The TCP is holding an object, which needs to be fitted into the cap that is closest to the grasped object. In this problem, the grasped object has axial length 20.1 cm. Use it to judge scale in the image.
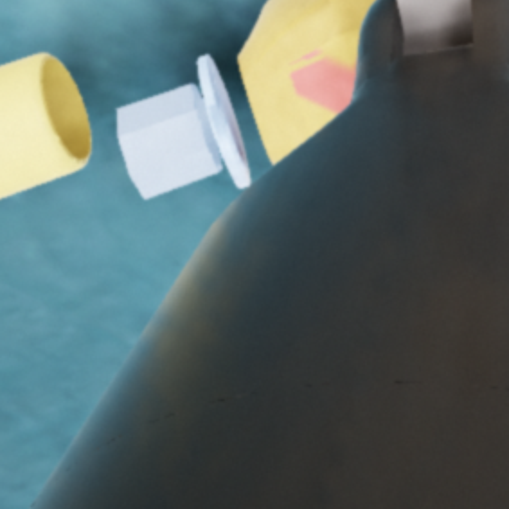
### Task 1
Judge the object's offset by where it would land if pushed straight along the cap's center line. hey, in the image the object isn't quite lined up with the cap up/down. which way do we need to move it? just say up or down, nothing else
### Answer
up
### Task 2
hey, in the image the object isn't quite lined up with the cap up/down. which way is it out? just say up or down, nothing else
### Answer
down
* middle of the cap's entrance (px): (67, 108)
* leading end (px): (134, 152)
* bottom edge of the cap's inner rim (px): (84, 159)
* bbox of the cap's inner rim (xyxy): [41, 58, 90, 159]
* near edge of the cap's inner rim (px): (47, 112)
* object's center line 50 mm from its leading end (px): (331, 83)
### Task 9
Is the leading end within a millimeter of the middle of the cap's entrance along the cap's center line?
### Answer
no
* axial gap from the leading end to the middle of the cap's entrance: 10.8 mm
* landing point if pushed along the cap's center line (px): (89, 169)
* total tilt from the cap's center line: 1°
